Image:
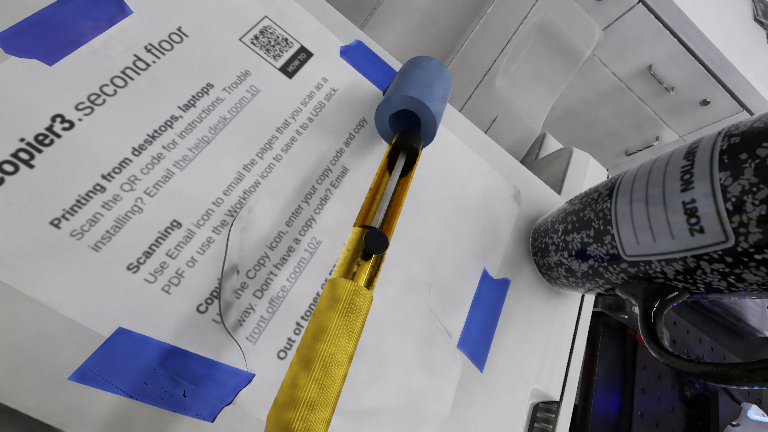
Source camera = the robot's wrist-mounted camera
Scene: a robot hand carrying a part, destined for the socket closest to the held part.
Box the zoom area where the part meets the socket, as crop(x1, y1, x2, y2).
crop(310, 100, 470, 260)
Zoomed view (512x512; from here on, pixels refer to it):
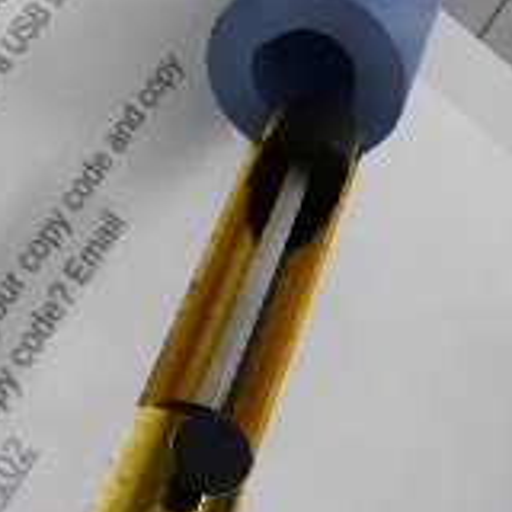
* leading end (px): [317, 126]
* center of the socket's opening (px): [304, 79]
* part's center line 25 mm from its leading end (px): [277, 226]
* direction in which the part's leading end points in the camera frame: [0.29, -0.76, 0.58]
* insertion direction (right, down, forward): [0.29, -0.69, 0.66]
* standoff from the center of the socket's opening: 4.9 mm
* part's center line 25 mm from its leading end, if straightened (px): [278, 214]
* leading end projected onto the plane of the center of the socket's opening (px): [323, 111]
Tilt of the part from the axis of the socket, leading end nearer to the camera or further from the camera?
nearer
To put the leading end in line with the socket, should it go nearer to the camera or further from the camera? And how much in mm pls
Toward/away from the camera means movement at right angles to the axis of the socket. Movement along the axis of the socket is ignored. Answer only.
4.3 mm nearer
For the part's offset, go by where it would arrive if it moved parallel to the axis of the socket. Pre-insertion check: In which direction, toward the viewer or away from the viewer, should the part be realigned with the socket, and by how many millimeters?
Toward the viewer, 4.3 mm
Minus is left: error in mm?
5.4 mm
